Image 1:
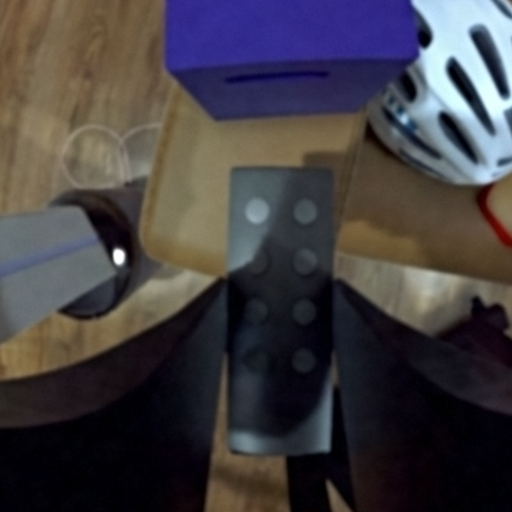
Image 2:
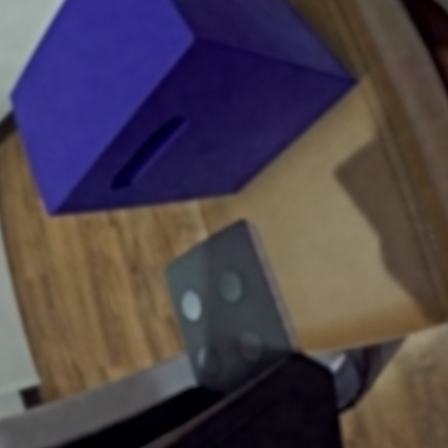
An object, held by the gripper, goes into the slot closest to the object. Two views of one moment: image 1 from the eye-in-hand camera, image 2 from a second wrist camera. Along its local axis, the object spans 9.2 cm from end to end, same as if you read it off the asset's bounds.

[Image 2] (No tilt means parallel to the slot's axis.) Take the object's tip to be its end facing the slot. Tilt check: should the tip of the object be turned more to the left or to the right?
left
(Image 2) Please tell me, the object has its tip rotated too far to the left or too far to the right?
Too far to the right.
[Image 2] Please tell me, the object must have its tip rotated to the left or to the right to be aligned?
To the left.
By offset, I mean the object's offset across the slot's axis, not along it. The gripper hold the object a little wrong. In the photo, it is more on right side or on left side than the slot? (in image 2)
Right side
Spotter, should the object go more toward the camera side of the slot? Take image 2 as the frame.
Yes
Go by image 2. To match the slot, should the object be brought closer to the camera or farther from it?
Closer
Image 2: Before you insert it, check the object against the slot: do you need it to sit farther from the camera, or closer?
Closer
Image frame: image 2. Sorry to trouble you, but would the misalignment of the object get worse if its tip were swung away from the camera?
Yes
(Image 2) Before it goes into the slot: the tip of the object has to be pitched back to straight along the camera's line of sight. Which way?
Toward the lens
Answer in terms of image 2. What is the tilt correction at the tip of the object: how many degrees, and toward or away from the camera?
5.7° toward the camera
